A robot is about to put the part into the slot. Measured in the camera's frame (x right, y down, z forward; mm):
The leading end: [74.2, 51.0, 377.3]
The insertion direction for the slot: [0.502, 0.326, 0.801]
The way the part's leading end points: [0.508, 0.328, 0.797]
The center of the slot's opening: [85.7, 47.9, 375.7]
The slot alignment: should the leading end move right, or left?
right
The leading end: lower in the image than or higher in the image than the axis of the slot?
lower
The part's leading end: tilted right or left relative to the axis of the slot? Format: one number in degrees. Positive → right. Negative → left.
0
